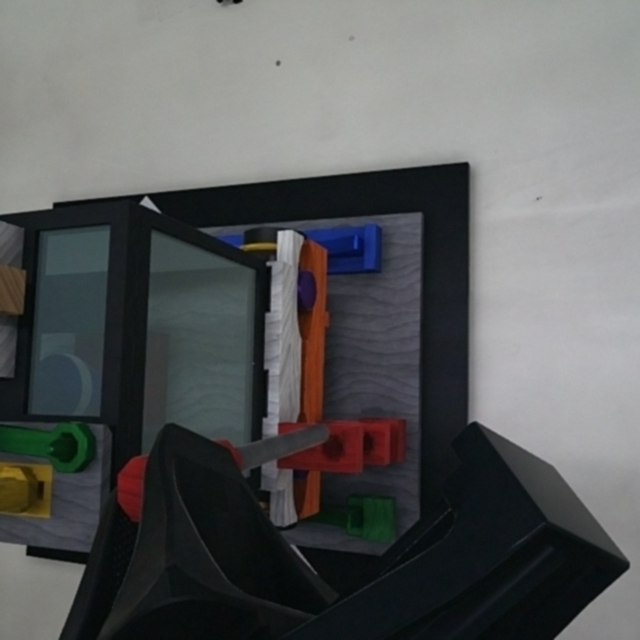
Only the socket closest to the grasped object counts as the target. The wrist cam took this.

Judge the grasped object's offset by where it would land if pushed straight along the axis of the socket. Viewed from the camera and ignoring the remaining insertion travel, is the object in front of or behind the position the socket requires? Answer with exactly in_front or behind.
in_front
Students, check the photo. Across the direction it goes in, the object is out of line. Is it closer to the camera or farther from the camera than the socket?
Closer
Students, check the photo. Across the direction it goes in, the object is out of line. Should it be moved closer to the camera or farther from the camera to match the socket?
Farther
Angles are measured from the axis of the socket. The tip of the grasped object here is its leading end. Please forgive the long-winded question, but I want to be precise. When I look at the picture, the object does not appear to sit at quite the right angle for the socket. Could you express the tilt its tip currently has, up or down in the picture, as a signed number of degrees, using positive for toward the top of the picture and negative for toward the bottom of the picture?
+4°
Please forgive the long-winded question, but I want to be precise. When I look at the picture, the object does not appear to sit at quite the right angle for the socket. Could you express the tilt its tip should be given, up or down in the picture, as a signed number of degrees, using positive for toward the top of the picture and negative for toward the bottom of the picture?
-4°
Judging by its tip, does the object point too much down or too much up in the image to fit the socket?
up
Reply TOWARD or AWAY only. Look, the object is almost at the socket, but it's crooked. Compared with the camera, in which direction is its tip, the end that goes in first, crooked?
TOWARD
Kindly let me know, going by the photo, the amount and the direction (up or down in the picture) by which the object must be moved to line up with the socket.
Down, 7.4 mm
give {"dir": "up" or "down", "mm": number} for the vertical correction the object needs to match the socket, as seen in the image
{"dir": "down", "mm": 7.4}
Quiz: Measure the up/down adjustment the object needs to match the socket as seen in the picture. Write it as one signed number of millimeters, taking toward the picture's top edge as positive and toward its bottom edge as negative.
-7.4 mm
